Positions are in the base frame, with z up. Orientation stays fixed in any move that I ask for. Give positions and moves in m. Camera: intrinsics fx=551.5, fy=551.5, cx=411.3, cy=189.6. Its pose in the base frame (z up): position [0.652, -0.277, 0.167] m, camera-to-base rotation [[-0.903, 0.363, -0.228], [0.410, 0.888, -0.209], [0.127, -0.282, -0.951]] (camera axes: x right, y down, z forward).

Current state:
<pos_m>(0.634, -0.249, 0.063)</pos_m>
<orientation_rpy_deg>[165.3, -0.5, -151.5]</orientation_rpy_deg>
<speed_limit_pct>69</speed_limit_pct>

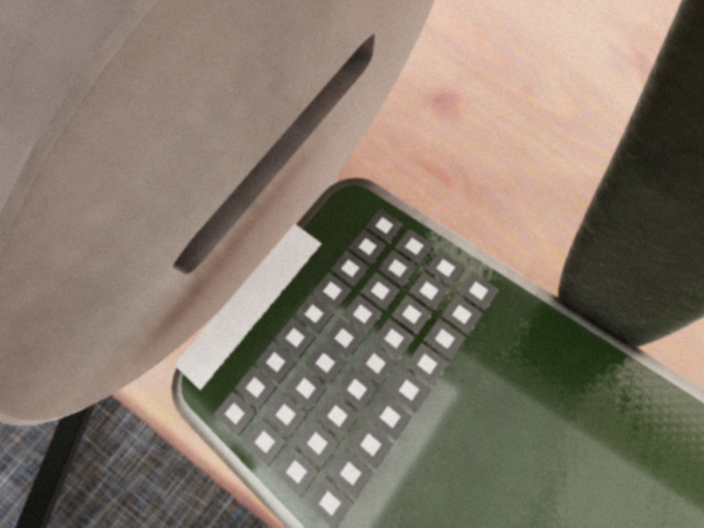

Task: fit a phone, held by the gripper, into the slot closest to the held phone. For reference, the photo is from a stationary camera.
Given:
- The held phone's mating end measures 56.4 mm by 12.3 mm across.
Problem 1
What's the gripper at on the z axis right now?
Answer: 0.063 m
